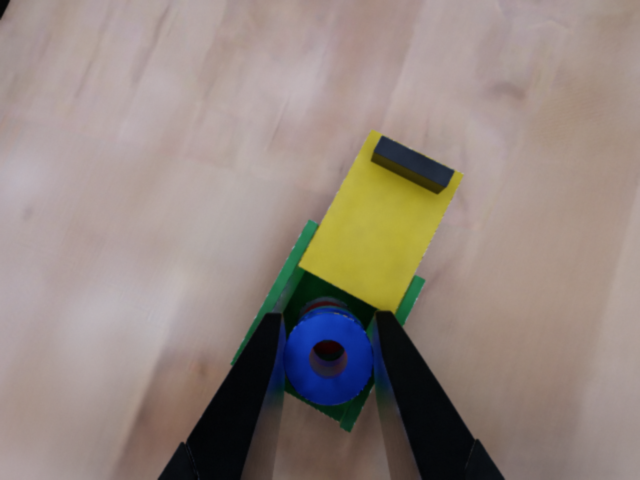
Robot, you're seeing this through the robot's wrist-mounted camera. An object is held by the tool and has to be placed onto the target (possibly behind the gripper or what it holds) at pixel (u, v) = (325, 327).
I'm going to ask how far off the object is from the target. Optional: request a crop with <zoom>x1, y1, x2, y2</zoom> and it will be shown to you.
<zoom>250, 260, 400, 410</zoom>
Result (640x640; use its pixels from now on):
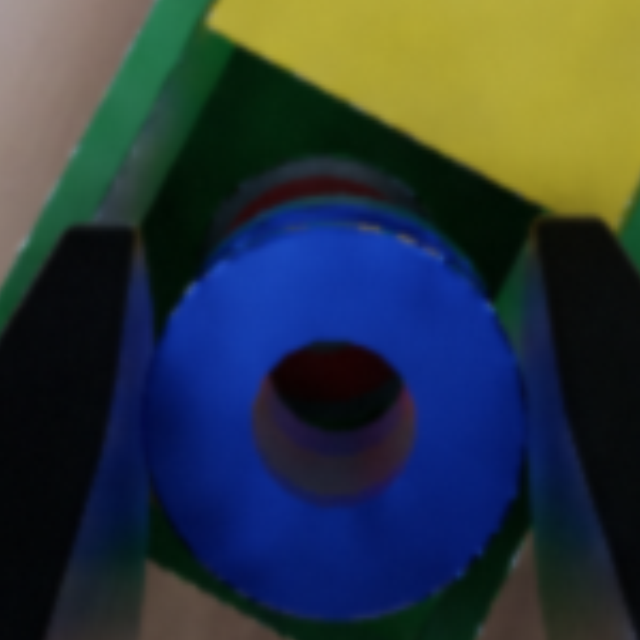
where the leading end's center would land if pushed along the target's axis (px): (338, 320)
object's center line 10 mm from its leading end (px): (335, 403)
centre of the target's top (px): (322, 288)
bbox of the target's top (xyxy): [190, 155, 454, 424]
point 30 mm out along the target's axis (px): (314, 354)

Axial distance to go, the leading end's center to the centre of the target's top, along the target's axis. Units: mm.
Hard to tell from nearly end-on: roughly 10 to 22 mm. A look from the side would settle it.
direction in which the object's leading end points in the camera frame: [0.04, 0.06, 1.00]
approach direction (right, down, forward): [0.03, 0.13, 0.99]
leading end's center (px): (337, 360)

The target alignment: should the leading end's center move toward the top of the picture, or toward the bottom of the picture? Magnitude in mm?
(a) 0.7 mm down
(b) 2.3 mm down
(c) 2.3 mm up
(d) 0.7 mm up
c

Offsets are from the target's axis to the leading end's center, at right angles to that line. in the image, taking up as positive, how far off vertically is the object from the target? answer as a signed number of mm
-2.3 mm
